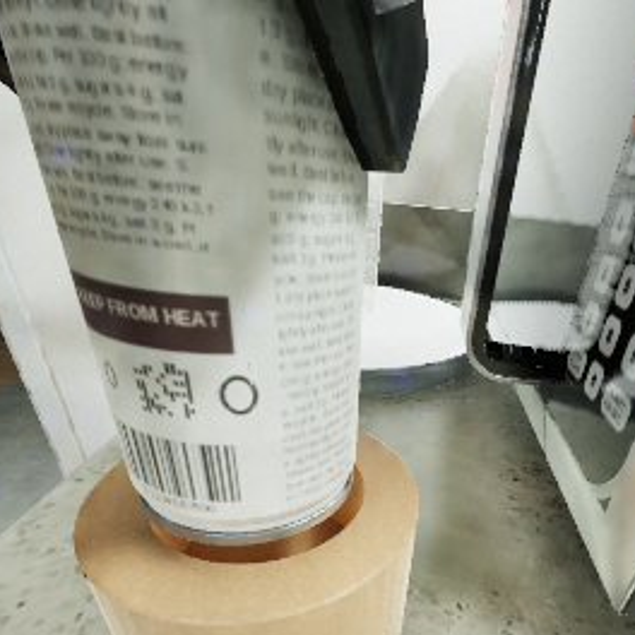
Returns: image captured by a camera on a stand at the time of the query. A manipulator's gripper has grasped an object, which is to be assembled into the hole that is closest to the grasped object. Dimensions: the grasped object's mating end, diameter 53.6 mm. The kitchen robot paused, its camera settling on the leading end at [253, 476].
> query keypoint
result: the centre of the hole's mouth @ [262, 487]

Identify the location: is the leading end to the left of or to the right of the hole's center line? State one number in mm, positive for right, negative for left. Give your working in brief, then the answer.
Leading end at [253, 476], hole at [262, 487]
Gap along the axis ≈ 5.6 mm
Pushed straight in, it lands at [255, 493]
Its miss has a component of 8.0 px left
Scale that way ≈ 3.82 px/mm
Offset = 8.0 / 3.82 = 2.1 mm
Answer: -2.1
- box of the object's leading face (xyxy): [139, 429, 352, 546]
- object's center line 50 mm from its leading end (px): [232, 275]
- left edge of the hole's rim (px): [147, 501]
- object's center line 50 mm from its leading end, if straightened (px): [227, 276]
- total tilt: 1°
